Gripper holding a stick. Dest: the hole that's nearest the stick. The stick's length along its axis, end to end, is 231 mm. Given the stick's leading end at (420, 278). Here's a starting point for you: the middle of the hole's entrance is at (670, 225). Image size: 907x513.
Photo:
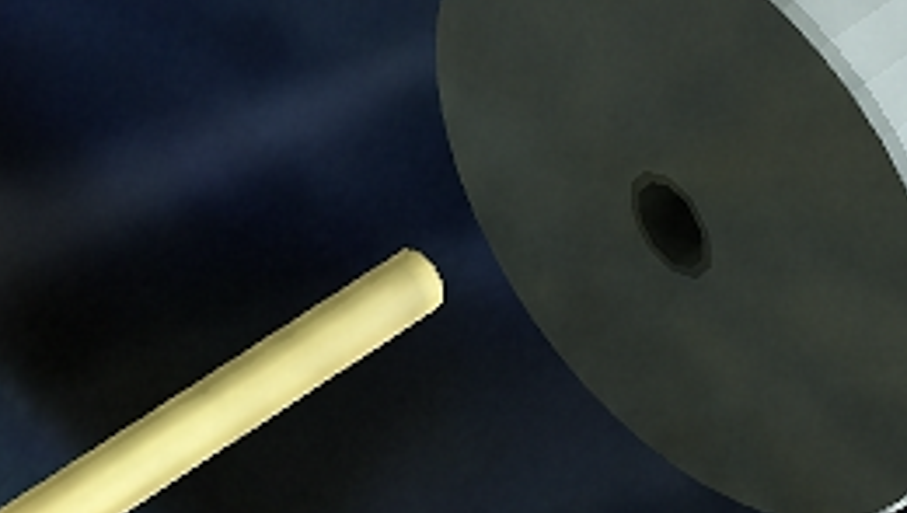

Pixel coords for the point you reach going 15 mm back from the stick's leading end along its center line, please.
(216, 415)
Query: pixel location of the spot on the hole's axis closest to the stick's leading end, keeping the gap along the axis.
(497, 342)
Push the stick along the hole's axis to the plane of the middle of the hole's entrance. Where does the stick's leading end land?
(590, 165)
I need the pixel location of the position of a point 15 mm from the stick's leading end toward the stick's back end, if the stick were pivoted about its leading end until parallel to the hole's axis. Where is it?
(209, 419)
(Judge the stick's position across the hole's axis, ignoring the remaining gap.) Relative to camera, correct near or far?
Near
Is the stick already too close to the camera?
No
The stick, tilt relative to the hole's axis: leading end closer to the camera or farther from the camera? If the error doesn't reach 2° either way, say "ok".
Farther
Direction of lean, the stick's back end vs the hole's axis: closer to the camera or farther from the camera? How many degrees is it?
Closer, 5°
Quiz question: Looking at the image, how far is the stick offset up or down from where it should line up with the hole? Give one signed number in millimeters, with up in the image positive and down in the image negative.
+5 mm
